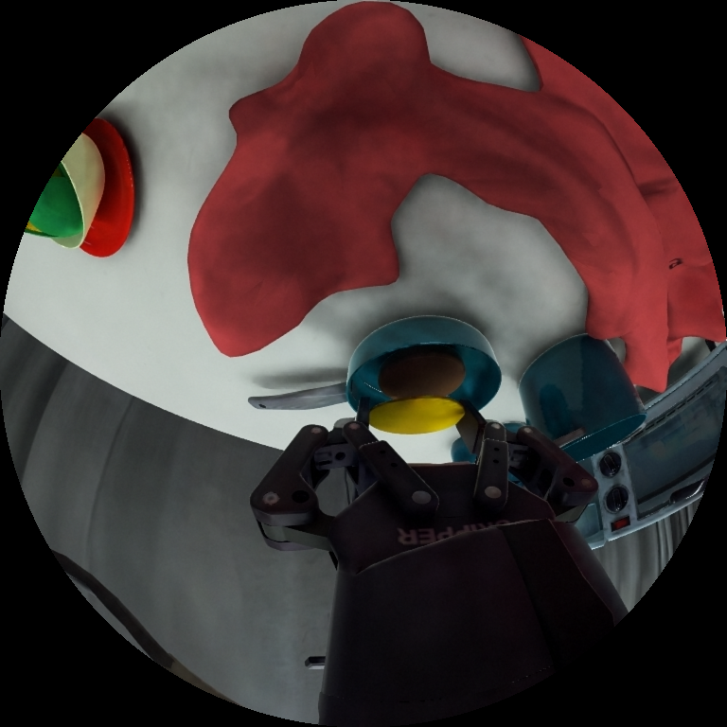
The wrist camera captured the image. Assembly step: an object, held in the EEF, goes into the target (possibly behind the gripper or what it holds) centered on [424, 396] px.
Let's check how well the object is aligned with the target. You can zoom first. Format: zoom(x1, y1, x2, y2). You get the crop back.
zoom(180, 180, 530, 530)
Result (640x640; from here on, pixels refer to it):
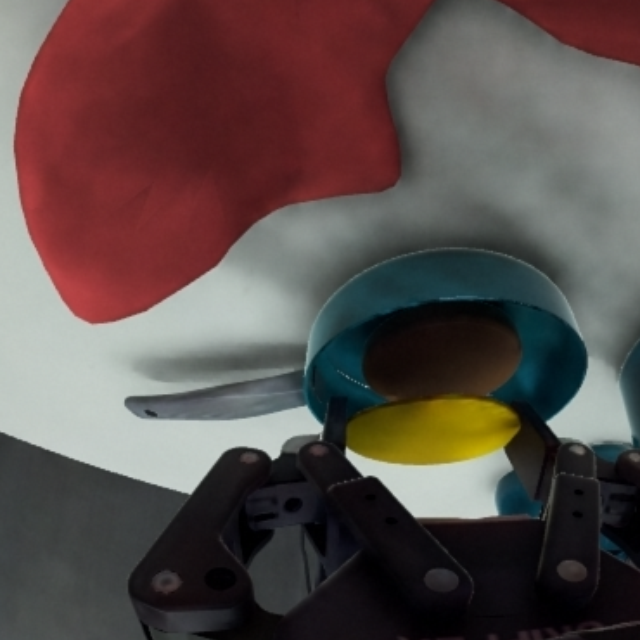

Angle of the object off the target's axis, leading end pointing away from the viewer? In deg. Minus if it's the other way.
-4

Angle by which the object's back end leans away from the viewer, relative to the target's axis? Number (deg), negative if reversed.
4

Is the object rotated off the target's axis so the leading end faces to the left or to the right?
Right

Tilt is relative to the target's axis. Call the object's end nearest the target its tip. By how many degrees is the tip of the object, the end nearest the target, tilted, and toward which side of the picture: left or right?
2° to the right

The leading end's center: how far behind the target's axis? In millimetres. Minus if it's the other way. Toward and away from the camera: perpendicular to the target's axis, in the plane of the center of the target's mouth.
-4.6

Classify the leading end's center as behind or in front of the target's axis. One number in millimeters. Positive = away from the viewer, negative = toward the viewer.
-4.6
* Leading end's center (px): (430, 432)
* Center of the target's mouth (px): (447, 395)
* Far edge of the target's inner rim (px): (450, 451)
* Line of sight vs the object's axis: 69°
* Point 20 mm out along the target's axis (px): (452, 442)
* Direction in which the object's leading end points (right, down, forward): [0.04, -0.83, 0.55]
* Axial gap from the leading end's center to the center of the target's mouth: 17.2 mm
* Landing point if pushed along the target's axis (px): (427, 391)
